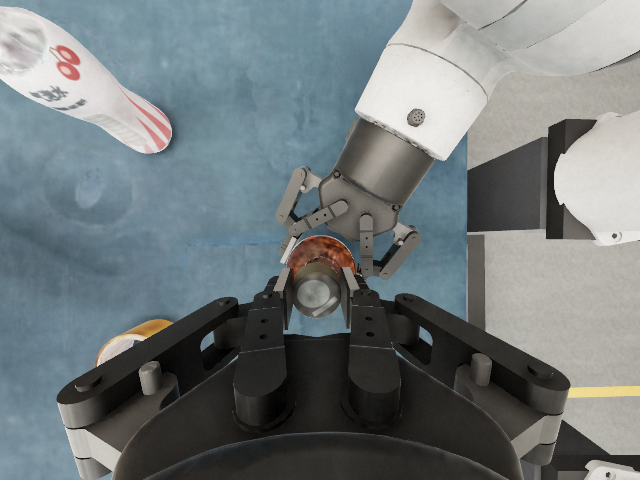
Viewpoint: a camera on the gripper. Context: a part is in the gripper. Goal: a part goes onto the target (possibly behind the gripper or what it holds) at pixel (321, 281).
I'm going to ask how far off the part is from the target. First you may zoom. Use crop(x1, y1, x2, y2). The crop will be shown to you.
crop(260, 230, 360, 330)
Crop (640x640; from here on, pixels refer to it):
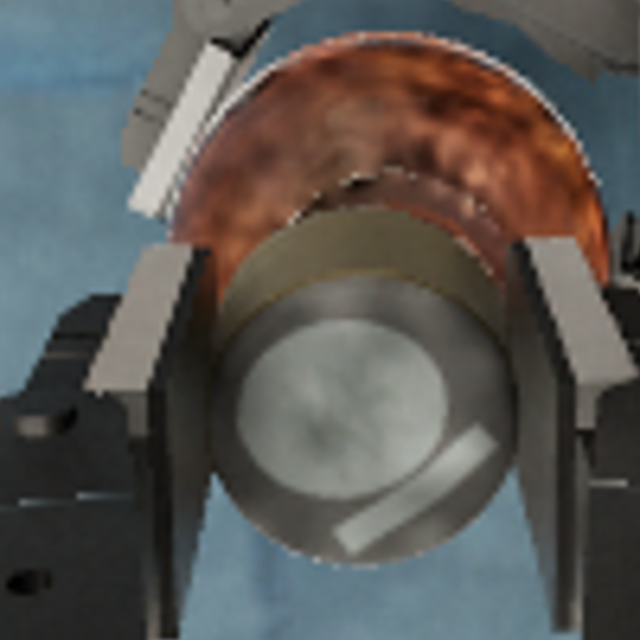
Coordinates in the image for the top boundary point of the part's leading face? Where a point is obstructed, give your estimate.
(361, 206)
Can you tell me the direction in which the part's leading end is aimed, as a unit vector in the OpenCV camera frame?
[-0.03, -0.20, 0.98]
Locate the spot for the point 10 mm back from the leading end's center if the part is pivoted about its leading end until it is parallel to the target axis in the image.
(361, 370)
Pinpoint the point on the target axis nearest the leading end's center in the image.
(398, 352)
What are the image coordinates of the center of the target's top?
(395, 326)
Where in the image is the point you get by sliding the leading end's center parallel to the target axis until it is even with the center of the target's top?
(361, 324)
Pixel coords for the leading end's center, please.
(361, 350)
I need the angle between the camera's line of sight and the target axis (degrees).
10
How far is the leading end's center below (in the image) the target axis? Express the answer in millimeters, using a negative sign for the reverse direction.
-0.3
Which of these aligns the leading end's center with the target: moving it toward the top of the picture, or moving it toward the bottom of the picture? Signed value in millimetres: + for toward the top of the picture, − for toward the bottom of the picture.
-0.3
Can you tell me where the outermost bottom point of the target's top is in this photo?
(395, 438)
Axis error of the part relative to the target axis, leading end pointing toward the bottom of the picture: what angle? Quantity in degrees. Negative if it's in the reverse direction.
-11
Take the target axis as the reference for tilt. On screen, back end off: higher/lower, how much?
Lower, 11°
